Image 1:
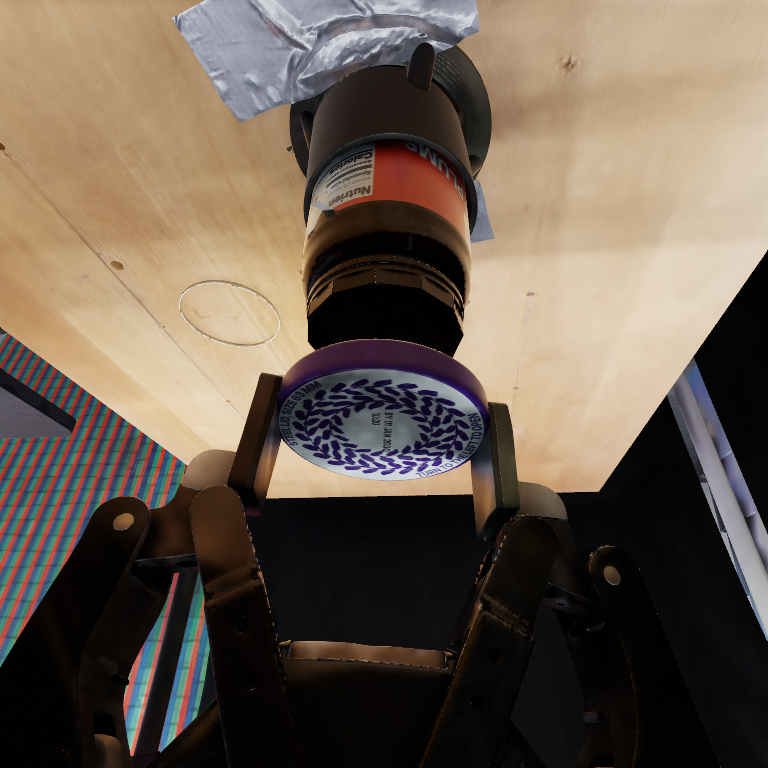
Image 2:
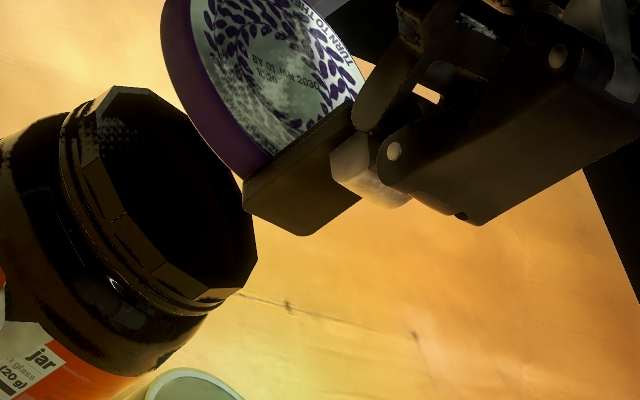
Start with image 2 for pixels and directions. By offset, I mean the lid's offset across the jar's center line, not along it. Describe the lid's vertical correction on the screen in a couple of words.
Move it down
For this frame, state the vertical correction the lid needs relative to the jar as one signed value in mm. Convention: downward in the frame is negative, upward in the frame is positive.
-6.7 mm
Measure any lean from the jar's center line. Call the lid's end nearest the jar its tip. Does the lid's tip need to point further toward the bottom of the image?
No
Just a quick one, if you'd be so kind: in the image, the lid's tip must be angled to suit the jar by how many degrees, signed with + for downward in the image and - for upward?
-2°
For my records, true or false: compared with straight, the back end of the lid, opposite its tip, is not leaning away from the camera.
True
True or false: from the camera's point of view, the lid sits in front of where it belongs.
True
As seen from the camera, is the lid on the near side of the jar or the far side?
near
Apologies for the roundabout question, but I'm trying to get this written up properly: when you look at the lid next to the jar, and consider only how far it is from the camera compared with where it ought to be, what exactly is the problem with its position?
It's too close to the camera
